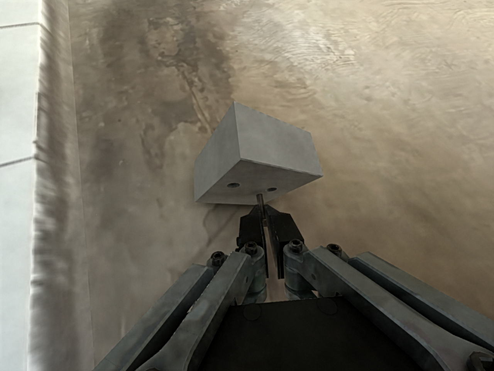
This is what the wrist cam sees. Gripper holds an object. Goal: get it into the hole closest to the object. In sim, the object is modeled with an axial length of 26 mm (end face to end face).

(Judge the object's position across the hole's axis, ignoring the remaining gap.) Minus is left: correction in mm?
10.0 mm
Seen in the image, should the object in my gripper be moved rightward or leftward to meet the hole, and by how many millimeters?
Rightward, 10.0 mm
